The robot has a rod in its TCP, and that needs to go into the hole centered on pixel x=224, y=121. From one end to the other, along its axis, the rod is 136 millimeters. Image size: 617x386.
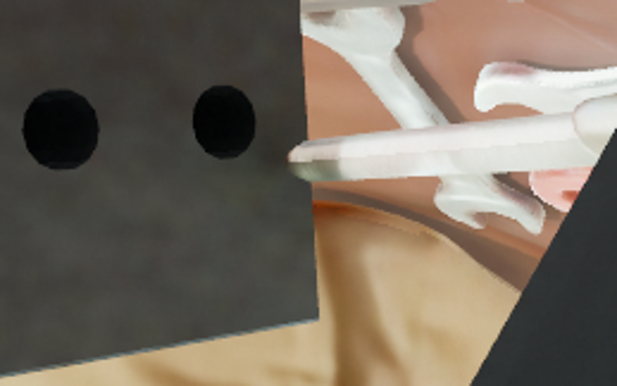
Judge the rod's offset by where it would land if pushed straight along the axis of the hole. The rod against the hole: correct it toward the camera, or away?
toward the camera

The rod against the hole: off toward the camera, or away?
away

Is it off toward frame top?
No

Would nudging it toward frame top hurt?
No

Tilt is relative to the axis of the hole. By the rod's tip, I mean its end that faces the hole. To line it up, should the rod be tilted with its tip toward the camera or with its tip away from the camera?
Tilt it 13° with its tip toward the camera.

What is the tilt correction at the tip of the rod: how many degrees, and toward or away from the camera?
13° toward the camera
